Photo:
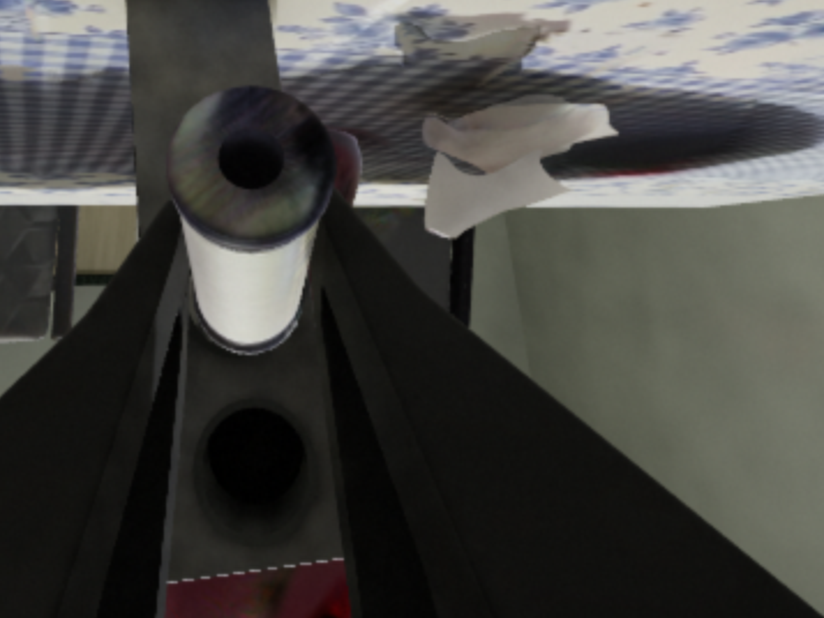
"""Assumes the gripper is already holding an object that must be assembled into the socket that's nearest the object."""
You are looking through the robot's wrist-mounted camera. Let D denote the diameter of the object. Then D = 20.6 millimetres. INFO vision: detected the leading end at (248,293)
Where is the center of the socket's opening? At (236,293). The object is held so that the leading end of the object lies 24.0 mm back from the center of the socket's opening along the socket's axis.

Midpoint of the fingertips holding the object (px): (249,220)
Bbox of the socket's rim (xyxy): [187, 241, 285, 349]
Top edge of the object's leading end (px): (248,237)
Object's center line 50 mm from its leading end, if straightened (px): (242,303)
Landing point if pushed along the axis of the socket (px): (249,290)

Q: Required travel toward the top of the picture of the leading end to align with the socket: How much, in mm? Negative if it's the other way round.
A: -0.7

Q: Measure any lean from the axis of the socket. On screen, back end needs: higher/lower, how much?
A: Lower, 16°

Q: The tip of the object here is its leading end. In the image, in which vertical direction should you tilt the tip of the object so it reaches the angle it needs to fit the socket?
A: Up

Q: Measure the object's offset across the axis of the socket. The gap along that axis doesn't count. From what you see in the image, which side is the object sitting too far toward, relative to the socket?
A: The right

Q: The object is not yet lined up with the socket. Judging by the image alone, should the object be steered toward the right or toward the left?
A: Toward the left

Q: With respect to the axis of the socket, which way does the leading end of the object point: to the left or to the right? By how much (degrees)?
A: Left, 1 degree
